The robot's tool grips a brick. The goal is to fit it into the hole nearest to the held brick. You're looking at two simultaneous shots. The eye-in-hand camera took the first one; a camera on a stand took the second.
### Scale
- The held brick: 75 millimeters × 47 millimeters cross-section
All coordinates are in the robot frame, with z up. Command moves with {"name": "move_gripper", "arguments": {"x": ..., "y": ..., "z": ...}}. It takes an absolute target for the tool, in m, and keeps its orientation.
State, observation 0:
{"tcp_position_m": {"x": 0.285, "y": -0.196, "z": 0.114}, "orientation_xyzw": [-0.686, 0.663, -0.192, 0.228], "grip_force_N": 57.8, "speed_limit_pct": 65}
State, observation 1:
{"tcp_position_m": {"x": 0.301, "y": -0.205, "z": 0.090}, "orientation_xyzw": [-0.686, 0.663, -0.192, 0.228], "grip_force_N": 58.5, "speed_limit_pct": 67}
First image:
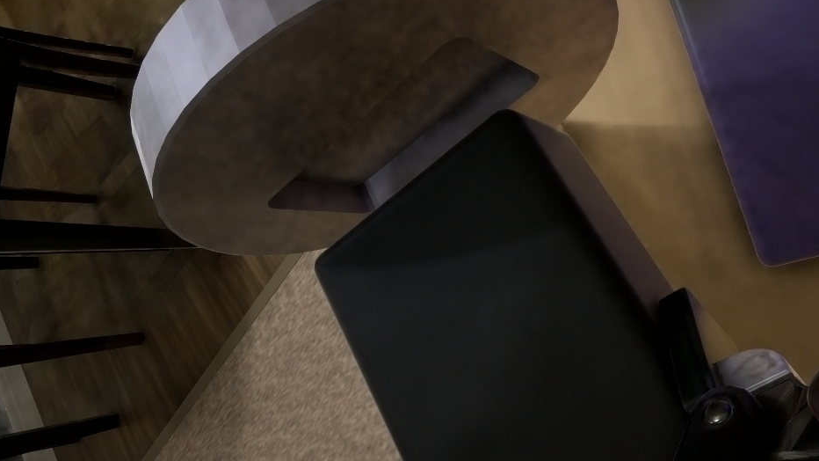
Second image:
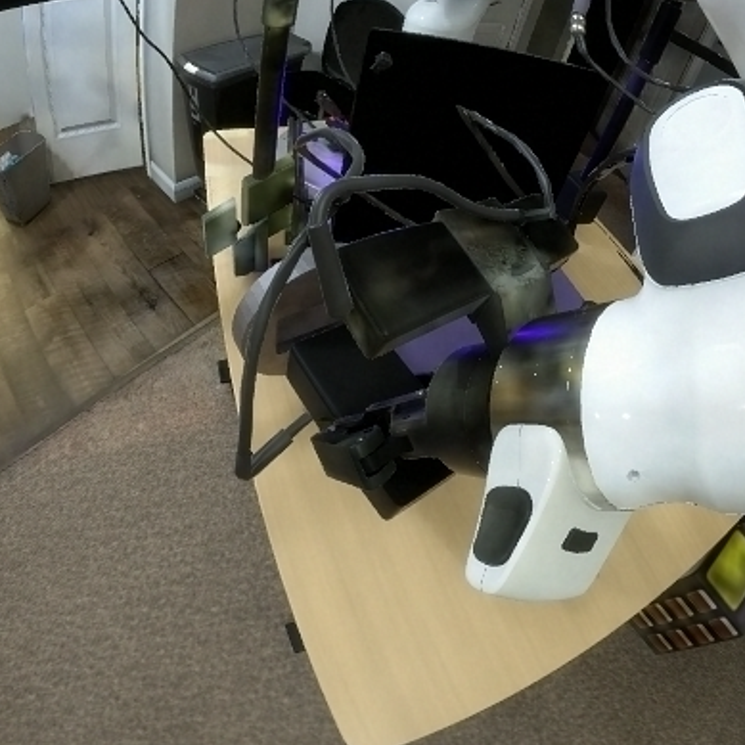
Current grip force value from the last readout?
58.5 N

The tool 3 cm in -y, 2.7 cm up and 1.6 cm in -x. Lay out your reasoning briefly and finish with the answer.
Now at {"x": 0.301, "y": -0.205, "z": 0.090}
Move by {"x": -0.016, "y": -0.030, "z": 0.027}
x: 0.301 - 0.016 = 0.285
y: -0.205 - 0.030 = -0.235
z: 0.090 + 0.027 = 0.117
Answer: {"name": "move_gripper", "arguments": {"x": 0.285, "y": -0.235, "z": 0.117}}

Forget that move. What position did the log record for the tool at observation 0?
{"x": 0.285, "y": -0.196, "z": 0.114}
